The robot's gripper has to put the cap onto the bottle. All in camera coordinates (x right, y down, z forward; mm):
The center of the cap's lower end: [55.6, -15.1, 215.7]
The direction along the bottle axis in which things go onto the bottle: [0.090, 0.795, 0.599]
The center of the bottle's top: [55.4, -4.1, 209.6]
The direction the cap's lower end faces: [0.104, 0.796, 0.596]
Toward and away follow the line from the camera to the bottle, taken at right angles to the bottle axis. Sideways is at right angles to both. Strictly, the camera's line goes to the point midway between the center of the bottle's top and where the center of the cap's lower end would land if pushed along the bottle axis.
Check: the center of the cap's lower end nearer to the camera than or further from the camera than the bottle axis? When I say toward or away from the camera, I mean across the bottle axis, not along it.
further

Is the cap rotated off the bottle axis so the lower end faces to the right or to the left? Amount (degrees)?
1° right

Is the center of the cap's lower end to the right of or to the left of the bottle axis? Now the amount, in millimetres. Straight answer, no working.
2.2 mm left
